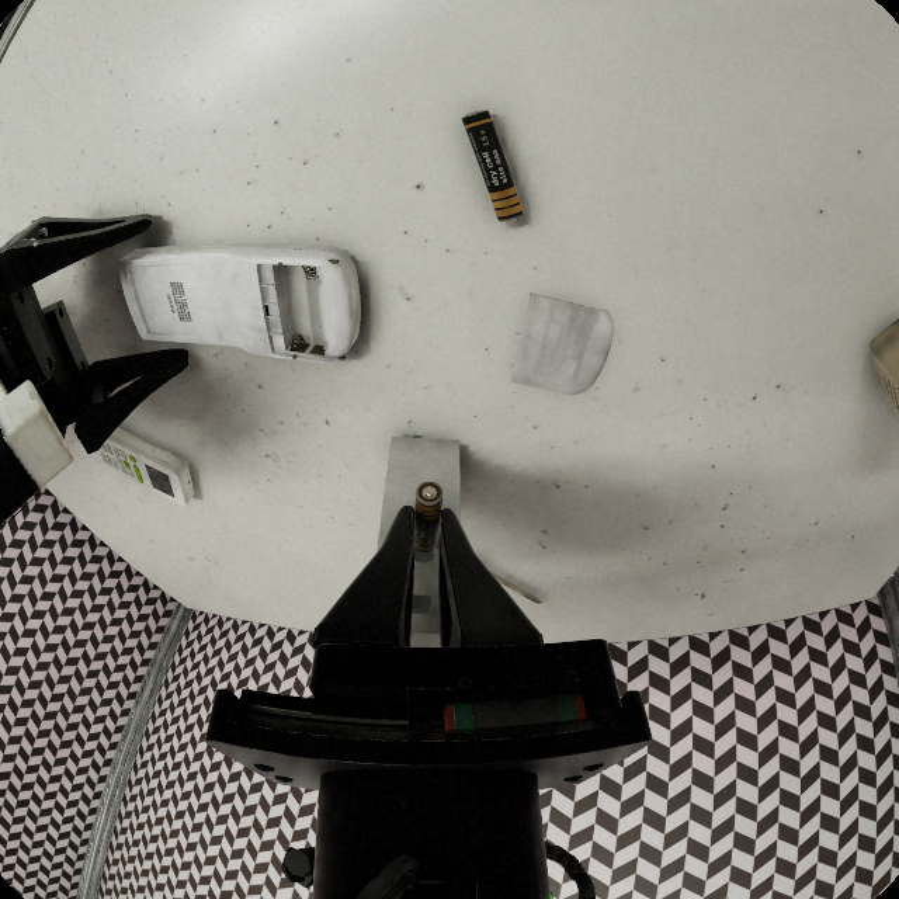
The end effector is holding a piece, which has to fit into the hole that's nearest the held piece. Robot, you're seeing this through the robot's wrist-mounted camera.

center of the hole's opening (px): (422, 550)
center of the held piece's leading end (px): (425, 543)
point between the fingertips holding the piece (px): (427, 518)
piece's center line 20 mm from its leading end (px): (427, 522)
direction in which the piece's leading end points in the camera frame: [-0.09, 0.62, 0.78]
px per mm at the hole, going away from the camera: 1.9
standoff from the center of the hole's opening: 2.0 mm
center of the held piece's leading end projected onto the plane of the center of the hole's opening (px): (425, 545)
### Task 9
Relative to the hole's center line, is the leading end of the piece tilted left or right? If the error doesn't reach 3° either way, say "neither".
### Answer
neither
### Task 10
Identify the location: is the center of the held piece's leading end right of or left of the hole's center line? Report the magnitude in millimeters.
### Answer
0.9 mm right
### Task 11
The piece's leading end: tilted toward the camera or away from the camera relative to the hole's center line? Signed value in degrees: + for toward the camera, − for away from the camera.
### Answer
-5
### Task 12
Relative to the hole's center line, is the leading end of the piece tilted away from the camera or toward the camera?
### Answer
away
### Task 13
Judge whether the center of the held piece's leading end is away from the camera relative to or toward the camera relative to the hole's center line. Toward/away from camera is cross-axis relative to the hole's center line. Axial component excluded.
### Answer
away
